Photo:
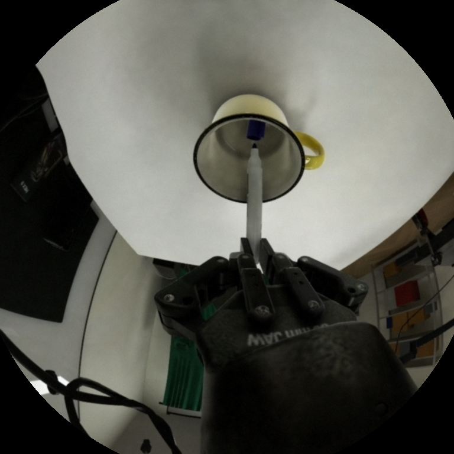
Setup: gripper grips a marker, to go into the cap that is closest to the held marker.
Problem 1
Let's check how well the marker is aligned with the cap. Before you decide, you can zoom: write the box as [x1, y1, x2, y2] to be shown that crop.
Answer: [210, 100, 310, 200]
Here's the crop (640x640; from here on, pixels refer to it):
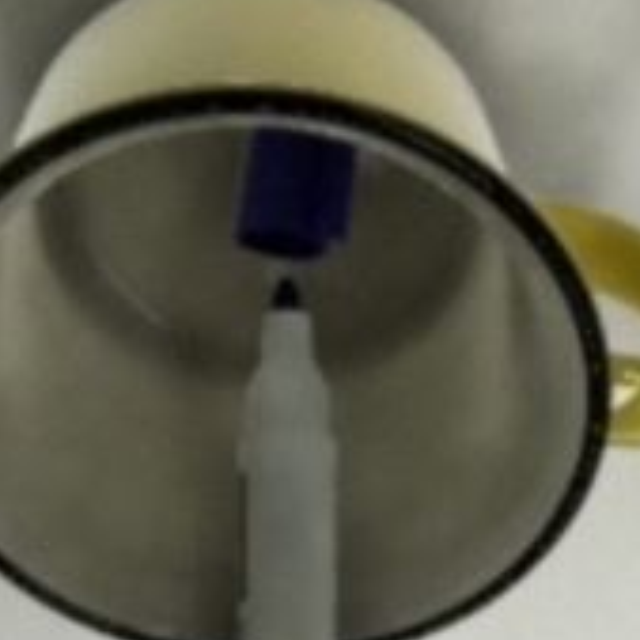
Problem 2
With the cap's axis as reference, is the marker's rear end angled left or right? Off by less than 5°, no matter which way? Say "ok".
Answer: right
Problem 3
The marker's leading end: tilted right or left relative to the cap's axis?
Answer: left
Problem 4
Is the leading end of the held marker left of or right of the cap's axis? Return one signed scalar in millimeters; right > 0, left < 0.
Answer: +1.7
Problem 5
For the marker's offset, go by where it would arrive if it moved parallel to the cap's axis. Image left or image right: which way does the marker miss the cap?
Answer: Image right
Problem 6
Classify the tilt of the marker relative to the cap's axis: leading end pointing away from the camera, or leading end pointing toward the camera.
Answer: away
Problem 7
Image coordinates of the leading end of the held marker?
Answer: [286, 276]
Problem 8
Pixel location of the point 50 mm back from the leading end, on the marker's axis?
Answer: [287, 578]
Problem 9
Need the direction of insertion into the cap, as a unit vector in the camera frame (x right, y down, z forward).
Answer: [0.15, -0.97, -0.19]
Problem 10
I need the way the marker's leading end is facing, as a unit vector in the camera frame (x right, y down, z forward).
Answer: [0.02, -1.00, -0.06]
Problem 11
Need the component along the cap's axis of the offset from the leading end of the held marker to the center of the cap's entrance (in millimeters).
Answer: 4.6 mm
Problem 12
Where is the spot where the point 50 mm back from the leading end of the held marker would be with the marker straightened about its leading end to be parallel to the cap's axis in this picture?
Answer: [240, 577]
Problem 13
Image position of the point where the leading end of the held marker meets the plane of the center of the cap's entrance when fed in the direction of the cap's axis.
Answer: [289, 250]
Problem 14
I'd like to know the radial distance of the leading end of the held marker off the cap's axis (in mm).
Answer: 2.6 mm
